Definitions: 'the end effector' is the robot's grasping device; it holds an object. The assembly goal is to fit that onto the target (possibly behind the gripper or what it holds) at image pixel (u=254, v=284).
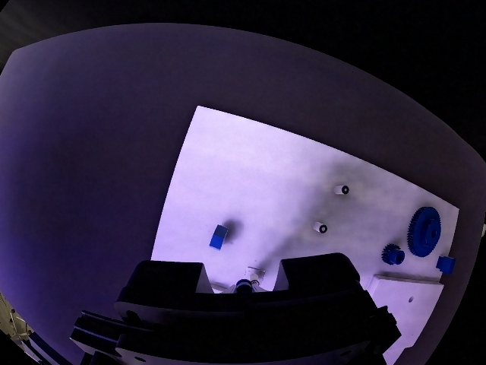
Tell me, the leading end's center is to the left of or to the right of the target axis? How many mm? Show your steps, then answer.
Leading end at (244, 286), target at (254, 284)
Gap along the axis ≈ 7.0 mm
Pushed straight on, it lands at (244, 283)
Its miss has a component of 10.2 px to the left
Scale that way ≈ 1.16 px/mm
Offset = 10.2 / 1.16 = 8.8 mm
Answer: left, 8.8 mm

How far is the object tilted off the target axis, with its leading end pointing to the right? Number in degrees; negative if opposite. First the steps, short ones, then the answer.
Leading end at (244, 286)
10 mm back along its center line: (244, 290)
If it were straight, that would be at (244, 292)
The difference has a component of 0.4 px to the right
At about 1.27 px/mm, that's 0.4 / 1.27 = 0.3 mm
Its back end leans asin(0.3 / 10) = 2° that way, so its leading end points to the left
Answer: -2

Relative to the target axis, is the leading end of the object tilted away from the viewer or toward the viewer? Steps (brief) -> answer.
If it were straight, the object would be seen about 27° from end-on
It's seen about 19° from end-on
Its back end leans 27 - 19 = 8° toward the viewer, so its leading end points away from the viewer
Answer: away
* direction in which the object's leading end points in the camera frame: [-0.02, 0.18, 0.98]
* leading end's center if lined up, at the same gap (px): (255, 287)
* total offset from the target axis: 9.0 mm
